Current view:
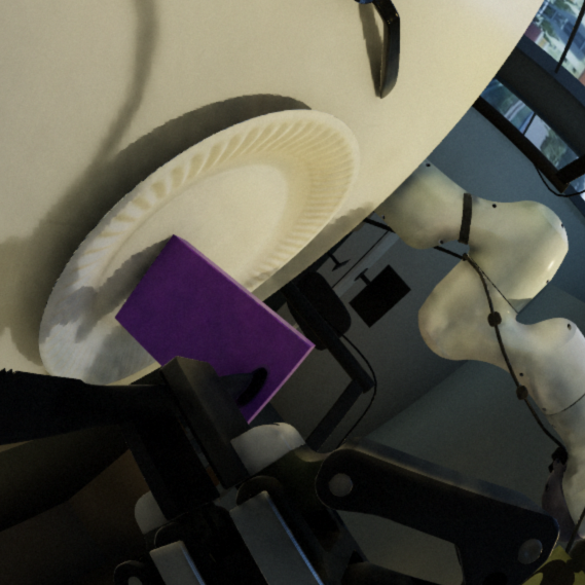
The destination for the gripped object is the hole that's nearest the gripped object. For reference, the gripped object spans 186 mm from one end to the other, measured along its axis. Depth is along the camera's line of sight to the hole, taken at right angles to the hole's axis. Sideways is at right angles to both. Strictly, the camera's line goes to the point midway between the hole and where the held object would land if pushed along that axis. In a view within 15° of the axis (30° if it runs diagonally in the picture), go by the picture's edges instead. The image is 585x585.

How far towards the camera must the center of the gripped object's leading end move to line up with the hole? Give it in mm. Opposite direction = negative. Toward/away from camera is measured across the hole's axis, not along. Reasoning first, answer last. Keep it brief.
Leading end at (243, 388), hole at (247, 389)
Gap along the axis ≈ 0.9 mm
Pushed straight in, it lands at (244, 388)
Its miss has a component of 3.2 px further from the camera
Scale that way ≈ 2.09 px/mm
Offset = 3.2 / 2.09 = 1.5 mm
Final answer: 1.5
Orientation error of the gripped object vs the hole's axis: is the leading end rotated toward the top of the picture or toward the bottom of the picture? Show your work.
Leading end at (243, 388)
50 mm back along its center line: (197, 397)
If it were straight, that would be at (198, 407)
The difference has a component of 9.9 px toward the top of the picture
At about 2.92 px/mm, that's 9.9 / 2.92 = 3.4 mm
Its tail end leans asin(3.4 / 50) = 4° that way, so its leading end points toward the bottom of the picture
Final answer: Down
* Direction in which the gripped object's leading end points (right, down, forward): [0.41, 0.21, 0.89]
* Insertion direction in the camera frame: [0.40, 0.14, 0.91]
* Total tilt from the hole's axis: 4 degrees
